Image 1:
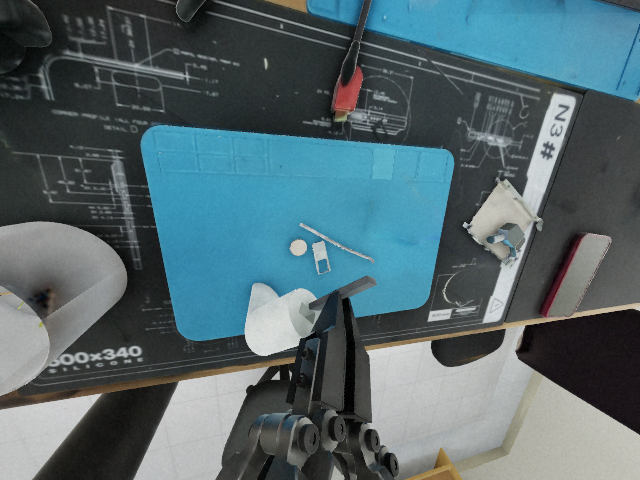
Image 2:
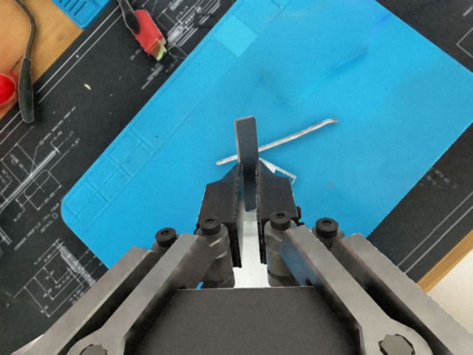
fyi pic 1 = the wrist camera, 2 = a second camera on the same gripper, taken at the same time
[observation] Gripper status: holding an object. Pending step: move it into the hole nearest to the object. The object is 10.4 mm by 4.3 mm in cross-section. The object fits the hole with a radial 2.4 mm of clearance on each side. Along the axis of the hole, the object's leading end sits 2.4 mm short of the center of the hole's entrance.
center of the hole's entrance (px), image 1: [307, 312]
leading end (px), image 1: [313, 307]
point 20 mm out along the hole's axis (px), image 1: [330, 303]
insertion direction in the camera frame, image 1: [-0.76, 0.47, 0.45]
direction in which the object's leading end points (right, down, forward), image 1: [-0.72, 0.50, 0.48]
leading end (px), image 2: [253, 207]
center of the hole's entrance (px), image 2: [248, 216]
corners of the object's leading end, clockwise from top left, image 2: [242, 208], [260, 203], [263, 207], [245, 212]
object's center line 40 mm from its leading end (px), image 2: [245, 137]
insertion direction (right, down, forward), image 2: [0.05, 0.91, 0.42]
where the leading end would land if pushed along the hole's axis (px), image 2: [253, 211]
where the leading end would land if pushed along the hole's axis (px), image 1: [310, 308]

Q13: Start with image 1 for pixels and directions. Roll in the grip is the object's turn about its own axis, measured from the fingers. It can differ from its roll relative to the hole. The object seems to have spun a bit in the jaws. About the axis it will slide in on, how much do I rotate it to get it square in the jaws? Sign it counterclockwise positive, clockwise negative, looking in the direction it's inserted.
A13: -23°

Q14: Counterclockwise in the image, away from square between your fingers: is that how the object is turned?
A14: Yes

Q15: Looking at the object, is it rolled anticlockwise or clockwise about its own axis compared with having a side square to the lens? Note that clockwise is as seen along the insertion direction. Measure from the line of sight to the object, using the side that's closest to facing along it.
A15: clockwise

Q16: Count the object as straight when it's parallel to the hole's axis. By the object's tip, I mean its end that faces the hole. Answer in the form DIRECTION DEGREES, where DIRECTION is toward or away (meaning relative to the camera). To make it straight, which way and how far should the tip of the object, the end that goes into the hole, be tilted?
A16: toward 3

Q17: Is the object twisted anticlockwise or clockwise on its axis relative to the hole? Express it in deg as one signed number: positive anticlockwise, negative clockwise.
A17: 26

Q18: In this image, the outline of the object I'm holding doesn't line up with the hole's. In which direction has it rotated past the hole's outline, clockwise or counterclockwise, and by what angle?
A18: Counterclockwise, 26°.

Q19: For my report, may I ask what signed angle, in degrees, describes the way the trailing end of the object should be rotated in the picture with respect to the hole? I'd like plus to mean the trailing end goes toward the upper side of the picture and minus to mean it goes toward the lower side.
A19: -2°

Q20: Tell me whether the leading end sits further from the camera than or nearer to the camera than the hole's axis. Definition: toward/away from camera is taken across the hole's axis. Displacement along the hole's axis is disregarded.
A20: further
